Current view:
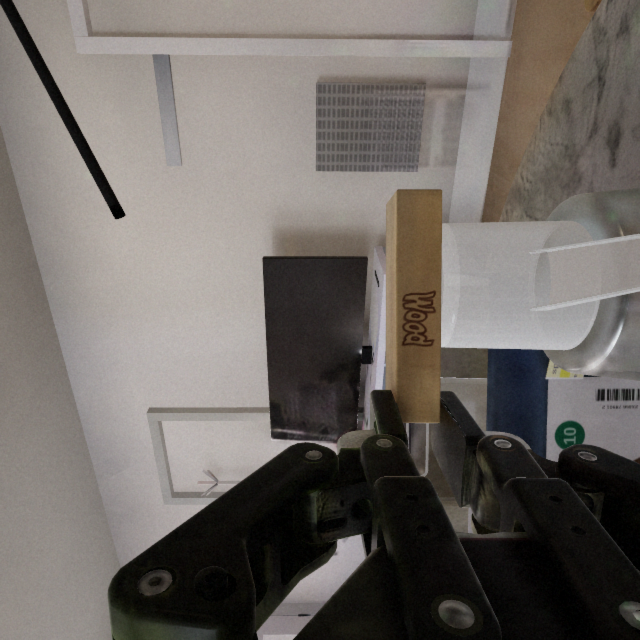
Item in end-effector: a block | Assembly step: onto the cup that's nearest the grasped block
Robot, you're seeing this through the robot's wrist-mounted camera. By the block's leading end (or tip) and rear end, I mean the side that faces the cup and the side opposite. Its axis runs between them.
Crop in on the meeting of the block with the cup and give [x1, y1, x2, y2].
[280, 130, 630, 480]
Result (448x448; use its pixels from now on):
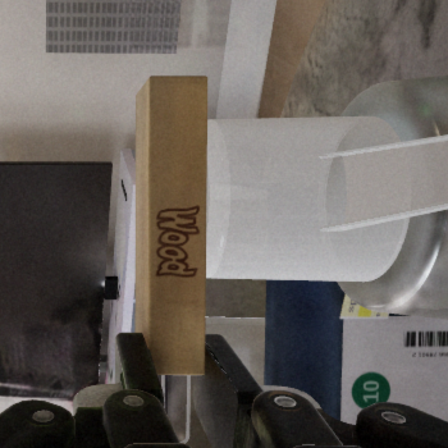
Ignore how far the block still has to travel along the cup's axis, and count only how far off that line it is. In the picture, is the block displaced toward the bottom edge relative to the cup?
Yes
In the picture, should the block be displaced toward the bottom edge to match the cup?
No
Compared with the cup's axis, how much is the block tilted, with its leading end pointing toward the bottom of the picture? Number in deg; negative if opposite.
0
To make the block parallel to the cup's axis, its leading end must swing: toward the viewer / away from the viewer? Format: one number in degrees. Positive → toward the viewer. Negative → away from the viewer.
-1
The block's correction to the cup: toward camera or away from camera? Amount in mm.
Away from camera, 9.5 mm.
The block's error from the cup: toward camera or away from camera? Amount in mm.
Toward camera, 9.5 mm.
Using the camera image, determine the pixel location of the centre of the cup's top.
(192, 199)
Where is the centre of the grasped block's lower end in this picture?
(195, 226)
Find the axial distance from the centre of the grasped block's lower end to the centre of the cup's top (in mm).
1.4 mm
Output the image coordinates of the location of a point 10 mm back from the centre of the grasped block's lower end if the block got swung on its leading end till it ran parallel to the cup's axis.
(157, 226)
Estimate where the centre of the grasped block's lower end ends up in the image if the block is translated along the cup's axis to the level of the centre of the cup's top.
(200, 226)
